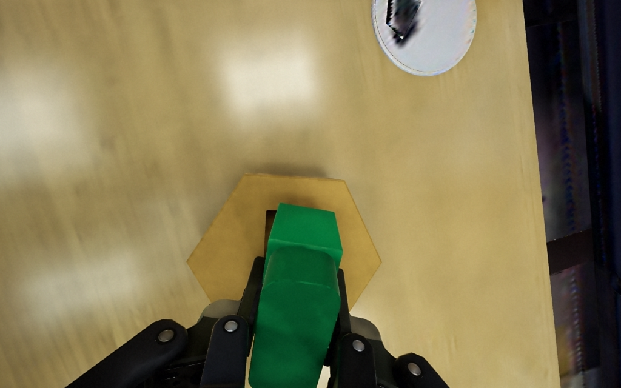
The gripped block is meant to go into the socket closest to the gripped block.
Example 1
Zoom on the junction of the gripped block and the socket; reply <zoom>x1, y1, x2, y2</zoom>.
<zoom>110, 128, 370, 388</zoom>
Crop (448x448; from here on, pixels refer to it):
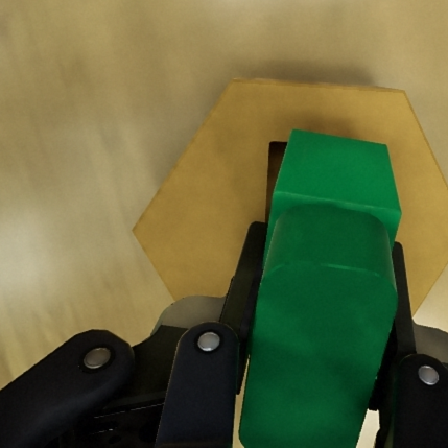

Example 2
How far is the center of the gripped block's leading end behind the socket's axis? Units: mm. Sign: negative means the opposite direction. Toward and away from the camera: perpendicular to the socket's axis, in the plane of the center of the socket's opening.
-8

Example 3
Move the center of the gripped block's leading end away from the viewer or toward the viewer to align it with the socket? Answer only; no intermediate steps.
away

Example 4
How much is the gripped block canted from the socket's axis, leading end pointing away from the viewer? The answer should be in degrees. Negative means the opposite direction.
-12

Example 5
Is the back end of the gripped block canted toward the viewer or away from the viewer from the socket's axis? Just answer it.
away

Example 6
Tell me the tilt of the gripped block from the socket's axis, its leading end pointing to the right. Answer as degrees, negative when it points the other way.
14

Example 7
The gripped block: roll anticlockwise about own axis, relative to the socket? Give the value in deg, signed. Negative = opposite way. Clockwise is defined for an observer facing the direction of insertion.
-5

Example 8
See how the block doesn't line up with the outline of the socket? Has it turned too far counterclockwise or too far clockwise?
clockwise
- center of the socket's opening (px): (312,231)
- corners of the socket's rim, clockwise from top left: (269,141), (364,144), (352,315), (259,318)
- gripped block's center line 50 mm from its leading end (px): (314,344)
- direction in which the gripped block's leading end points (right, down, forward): [0.00, -0.36, 0.93]
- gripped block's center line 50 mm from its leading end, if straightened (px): (351,293)
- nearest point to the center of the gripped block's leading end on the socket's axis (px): (316,245)
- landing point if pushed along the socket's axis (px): (319,206)
